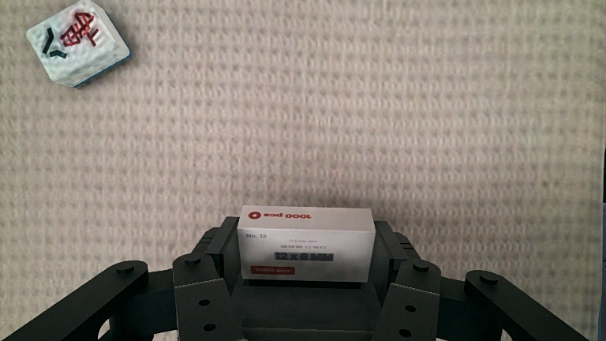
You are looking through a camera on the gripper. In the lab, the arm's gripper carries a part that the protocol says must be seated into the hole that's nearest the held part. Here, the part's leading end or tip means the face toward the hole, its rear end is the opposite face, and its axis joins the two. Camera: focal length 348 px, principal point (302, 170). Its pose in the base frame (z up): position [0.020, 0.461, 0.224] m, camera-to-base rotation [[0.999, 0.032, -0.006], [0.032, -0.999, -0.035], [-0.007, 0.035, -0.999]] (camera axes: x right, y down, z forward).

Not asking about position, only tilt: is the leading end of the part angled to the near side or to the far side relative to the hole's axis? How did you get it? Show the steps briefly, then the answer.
If it were straight, the part would be seen about 58° from end-on
It's seen about 42° from end-on
Its rear end leans 58 - 42 = 16° to the near side, so its leading end points to the far side
Answer: far side
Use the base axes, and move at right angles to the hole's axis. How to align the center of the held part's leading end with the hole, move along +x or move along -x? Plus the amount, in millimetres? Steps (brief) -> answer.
Move right ≈ 0.2 mm, along [1.00, 0.00, 0.01]
Move to the far side ≈ 3.5 mm, along [0.01, 0.25, -0.97]
x: 0.2 × 1.0 + 3.5 × 0.01 = 0.2 mm
Answer: 0.2 mm +x
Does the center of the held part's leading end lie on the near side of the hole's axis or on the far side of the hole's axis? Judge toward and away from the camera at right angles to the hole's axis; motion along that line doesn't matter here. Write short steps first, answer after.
Leading end at (304, 268), hole at (305, 277)
Gap along the axis ≈ 7.2 mm
Pushed straight in, it lands at (304, 281)
Its miss has a component of 4.3 px to the near side
Scale that way ≈ 1.23 px/mm
Offset = 4.3 / 1.23 = 3.5 mm
Answer: near side
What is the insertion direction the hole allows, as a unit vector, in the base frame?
[0.01, -0.97, -0.25]
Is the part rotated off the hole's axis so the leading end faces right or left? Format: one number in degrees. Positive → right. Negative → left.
0
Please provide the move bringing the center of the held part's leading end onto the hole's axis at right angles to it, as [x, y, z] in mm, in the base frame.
[0.2, 0.9, -3.4]
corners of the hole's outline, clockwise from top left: (248, 266), (362, 269), (367, 289), (242, 285)
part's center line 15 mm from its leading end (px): (305, 244)
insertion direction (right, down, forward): [-0.02, 0.96, 0.28]
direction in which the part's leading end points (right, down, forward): [-0.02, 0.85, 0.53]
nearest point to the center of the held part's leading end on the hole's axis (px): (305, 264)
